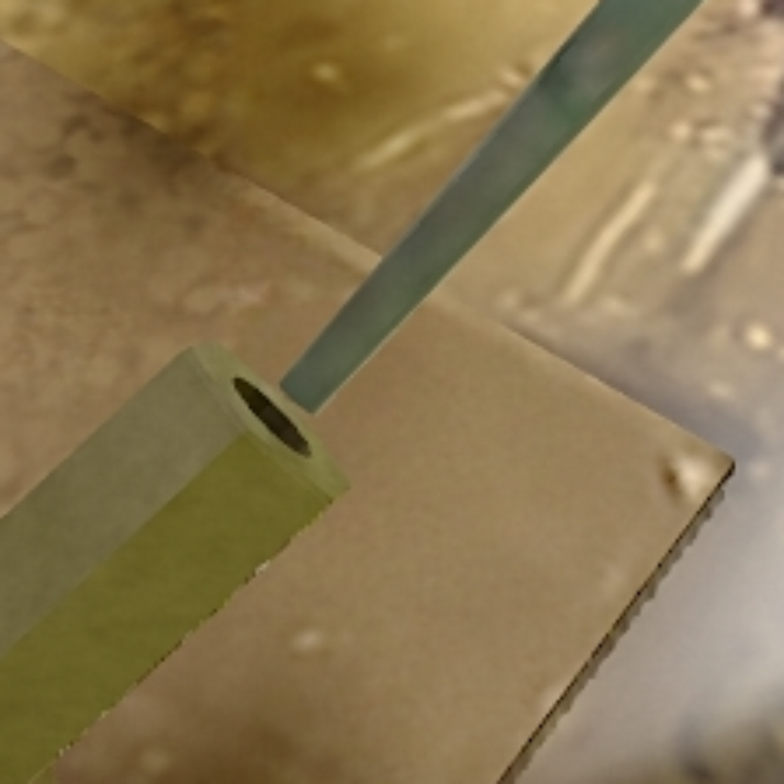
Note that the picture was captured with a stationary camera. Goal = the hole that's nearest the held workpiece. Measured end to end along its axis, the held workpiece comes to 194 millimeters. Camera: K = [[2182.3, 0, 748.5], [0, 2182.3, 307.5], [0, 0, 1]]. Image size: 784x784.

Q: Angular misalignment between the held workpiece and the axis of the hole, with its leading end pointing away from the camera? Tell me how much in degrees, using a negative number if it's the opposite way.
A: 1

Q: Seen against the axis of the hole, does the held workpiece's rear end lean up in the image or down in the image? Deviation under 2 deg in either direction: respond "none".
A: up
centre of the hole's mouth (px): [272, 417]
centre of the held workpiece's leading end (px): [297, 398]
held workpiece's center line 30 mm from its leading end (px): [572, 85]
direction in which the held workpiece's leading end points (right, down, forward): [-0.66, 0.75, 0.05]
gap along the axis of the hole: 3 mm
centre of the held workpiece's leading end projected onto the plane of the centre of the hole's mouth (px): [271, 422]
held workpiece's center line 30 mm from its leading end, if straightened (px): [603, 115]
